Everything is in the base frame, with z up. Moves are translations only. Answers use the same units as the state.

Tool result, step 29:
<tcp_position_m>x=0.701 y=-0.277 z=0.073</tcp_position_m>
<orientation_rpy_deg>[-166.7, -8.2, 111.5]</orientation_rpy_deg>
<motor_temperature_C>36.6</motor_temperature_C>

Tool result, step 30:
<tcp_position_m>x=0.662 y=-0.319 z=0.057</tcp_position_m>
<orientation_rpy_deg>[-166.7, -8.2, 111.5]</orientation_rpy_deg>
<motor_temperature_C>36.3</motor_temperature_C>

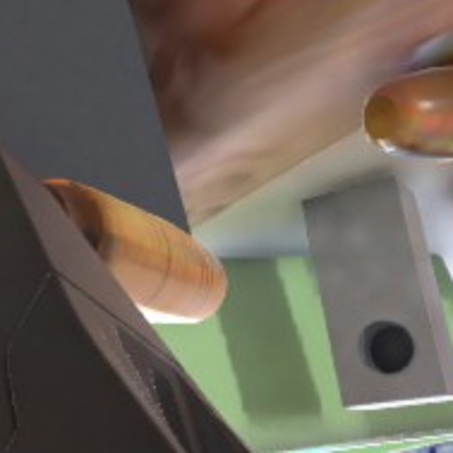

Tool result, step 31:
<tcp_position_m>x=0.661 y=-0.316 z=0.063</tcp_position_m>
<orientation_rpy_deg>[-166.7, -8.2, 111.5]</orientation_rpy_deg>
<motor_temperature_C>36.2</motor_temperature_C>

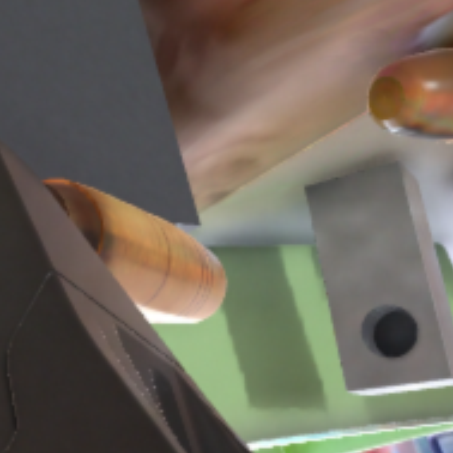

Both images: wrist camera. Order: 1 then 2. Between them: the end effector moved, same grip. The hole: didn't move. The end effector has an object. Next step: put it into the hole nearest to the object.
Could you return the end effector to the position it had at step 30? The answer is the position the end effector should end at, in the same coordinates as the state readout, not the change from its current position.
x=0.662 y=-0.319 z=0.057
